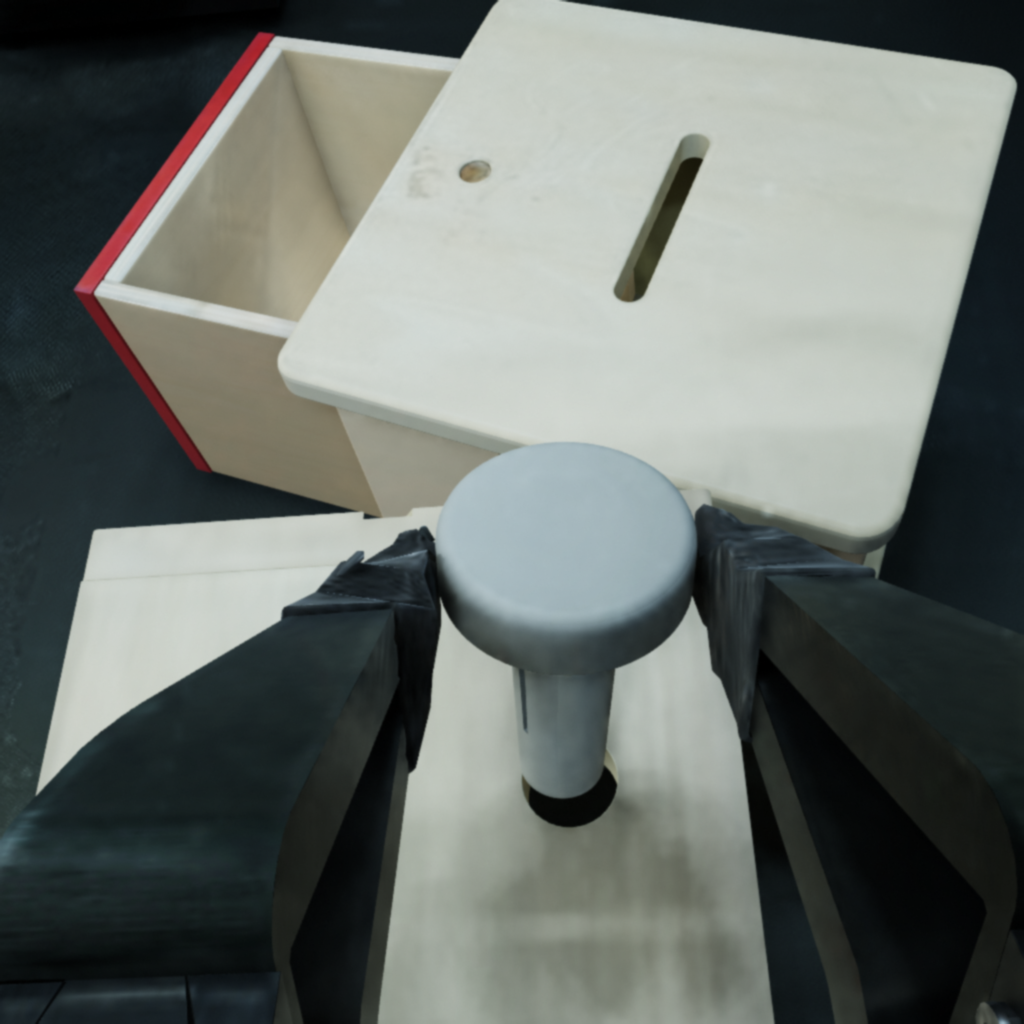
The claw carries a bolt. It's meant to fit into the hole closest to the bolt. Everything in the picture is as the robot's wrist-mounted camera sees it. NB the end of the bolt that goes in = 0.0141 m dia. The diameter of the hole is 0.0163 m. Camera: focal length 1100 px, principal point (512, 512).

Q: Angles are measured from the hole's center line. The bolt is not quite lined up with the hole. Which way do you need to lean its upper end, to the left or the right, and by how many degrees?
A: To the left, 8°
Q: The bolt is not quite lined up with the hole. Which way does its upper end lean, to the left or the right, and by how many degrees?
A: To the right, 8°
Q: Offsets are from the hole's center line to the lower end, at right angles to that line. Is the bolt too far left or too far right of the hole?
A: left
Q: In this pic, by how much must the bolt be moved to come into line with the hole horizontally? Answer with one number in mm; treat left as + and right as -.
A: -0.6 mm
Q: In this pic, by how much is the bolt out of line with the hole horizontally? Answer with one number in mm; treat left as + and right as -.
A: +0.6 mm
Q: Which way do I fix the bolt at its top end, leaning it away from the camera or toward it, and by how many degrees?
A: Toward the camera, 13°
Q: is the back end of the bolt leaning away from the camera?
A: yes
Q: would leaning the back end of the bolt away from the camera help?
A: no
